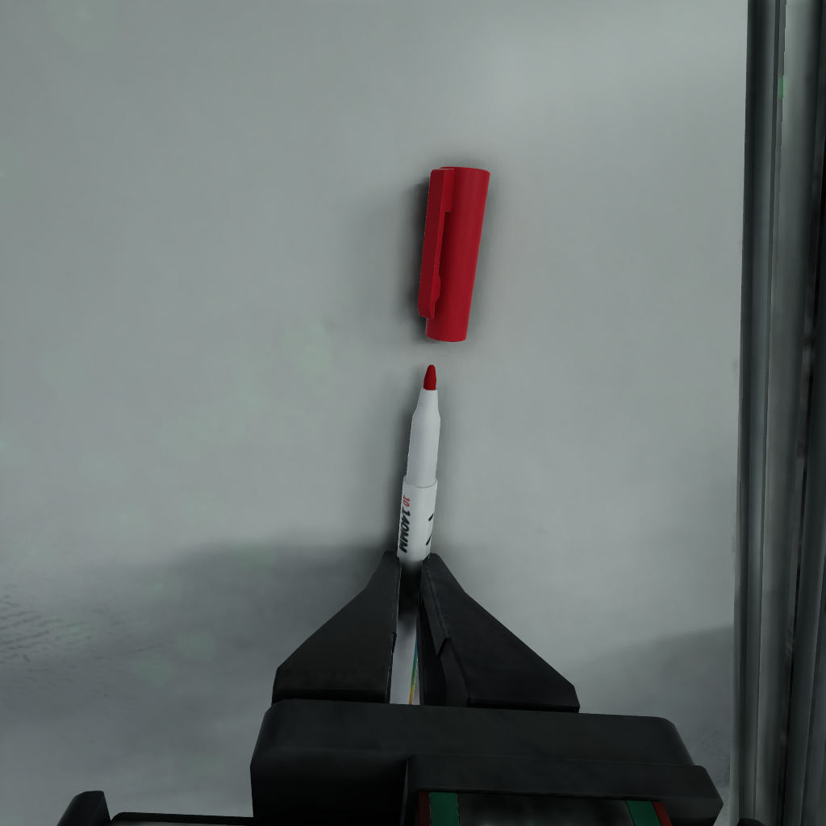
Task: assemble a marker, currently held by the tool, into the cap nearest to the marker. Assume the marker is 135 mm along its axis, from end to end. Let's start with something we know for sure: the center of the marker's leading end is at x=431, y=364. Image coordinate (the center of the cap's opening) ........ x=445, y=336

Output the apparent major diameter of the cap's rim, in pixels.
35 px

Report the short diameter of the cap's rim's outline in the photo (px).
8 px

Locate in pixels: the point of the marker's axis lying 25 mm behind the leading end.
x=423, y=448

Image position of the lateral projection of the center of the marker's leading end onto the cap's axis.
x=442, y=364

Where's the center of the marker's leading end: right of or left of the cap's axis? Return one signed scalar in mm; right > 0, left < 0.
-3

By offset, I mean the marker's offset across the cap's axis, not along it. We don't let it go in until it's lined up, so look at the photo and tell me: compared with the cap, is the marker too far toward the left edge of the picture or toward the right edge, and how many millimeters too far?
Toward the left edge, 3 mm

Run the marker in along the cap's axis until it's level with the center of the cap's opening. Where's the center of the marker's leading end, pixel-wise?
x=434, y=337

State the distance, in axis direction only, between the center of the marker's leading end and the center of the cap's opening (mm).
8 mm

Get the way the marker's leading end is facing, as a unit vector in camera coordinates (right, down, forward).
[0.08, -0.93, -0.37]

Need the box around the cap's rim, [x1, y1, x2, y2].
[428, 332, 463, 341]

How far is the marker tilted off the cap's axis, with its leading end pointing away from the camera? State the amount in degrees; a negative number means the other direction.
+1
